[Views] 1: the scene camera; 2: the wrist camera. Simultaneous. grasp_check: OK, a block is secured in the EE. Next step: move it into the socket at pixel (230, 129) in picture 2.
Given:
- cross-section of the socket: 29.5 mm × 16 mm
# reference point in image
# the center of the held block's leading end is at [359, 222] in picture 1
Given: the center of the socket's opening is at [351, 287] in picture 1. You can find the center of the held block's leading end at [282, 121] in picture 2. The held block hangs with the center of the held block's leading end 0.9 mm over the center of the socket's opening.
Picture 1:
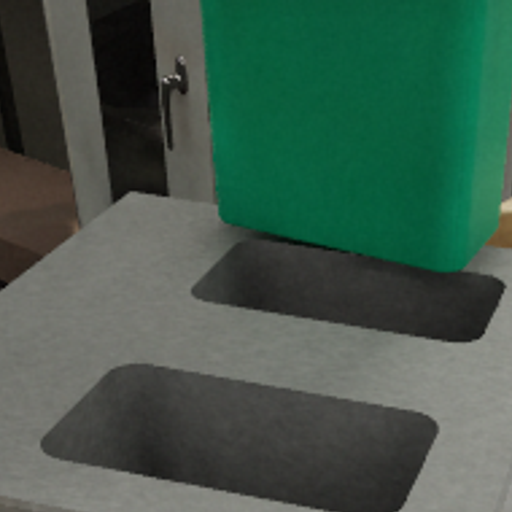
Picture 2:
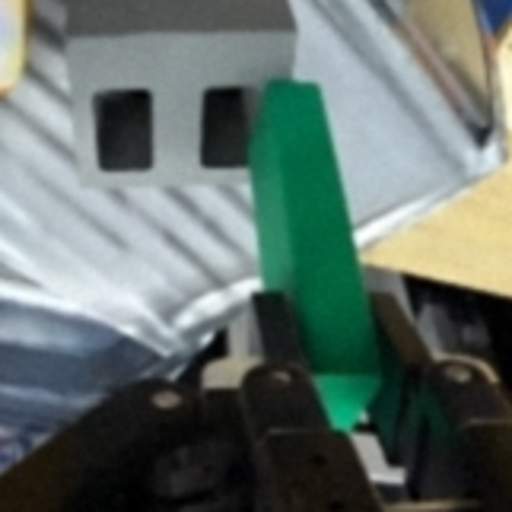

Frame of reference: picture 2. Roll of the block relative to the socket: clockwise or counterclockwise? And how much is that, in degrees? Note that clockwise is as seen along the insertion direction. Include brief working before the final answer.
Across its leading end, its midline runs from [255, 118] to [309, 124]
Matched to the socket, that would run from [255, 120] to [310, 121]
So it's rolled about 7° clockwise
Final answer: 7 degrees clockwise
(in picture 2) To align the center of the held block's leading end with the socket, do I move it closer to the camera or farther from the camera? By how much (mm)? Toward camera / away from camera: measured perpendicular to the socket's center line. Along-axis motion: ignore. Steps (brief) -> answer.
Picture 2: leading end at [282, 121], socket at [230, 129]
Picture 1: leading end at [359, 222], socket at [351, 287]
Let g be the gap along the axis, d the offset away from picture 2's camera, and s the offset to the right in picture 2
s ≈ 14.7 mm
In picture 2 it looks -0.2 mm out along the axis: 0.65 g + 0.75 d - 0.04 s = -0.2
In picture 1 it looks 6.8 mm out along the axis: 0.91 g - 0.03 d + 0.41 s = 6.8
Solving: g = 0.8 mm, d = -0.2 mm
Final answer: 0.2 mm farther
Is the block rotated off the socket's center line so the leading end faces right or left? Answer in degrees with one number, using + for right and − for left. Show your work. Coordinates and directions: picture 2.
Leading end at [282, 121]
50 mm back along its center line: [305, 262]
If it were straight, that would be at [313, 260]
The difference has a component of 8.0 px left
At about 4.32 px/mm, that's 8.0 / 4.32 = 1.9 mm
Its rear end leans asin(1.9 / 50) = 2° that way, so its leading end points right
Final answer: +2
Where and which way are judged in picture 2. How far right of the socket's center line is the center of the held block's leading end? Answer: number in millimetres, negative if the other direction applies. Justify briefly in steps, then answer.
Leading end at [282, 121], socket at [230, 129]
Gap along the axis ≈ 0.9 mm
Pushed straight in, it lands at [282, 118]
Its miss has a component of 53.4 px right
Scale that way ≈ 3.63 px/mm
Offset = 53.4 / 3.63 = 14.7 mm
Final answer: +14.7
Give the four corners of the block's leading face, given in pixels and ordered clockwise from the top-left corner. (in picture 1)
[209, 221], [274, 173], [504, 223], [457, 278]
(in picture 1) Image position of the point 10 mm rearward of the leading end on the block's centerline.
[360, 126]
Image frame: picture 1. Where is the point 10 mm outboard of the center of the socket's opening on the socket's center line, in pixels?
[351, 185]
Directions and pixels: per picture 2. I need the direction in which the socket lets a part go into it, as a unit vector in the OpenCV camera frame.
[-0.06, -0.75, 0.66]
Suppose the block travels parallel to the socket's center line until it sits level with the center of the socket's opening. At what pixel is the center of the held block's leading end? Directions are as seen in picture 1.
[359, 230]
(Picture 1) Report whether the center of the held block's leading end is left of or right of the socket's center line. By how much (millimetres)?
0.8 mm right
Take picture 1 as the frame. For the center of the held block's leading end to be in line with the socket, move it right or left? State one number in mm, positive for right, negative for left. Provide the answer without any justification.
-0.8
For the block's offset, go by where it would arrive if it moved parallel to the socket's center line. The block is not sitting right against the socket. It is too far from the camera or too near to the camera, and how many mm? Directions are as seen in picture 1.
Too far from the camera, by 14.7 mm.
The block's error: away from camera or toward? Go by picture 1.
Away from the camera.
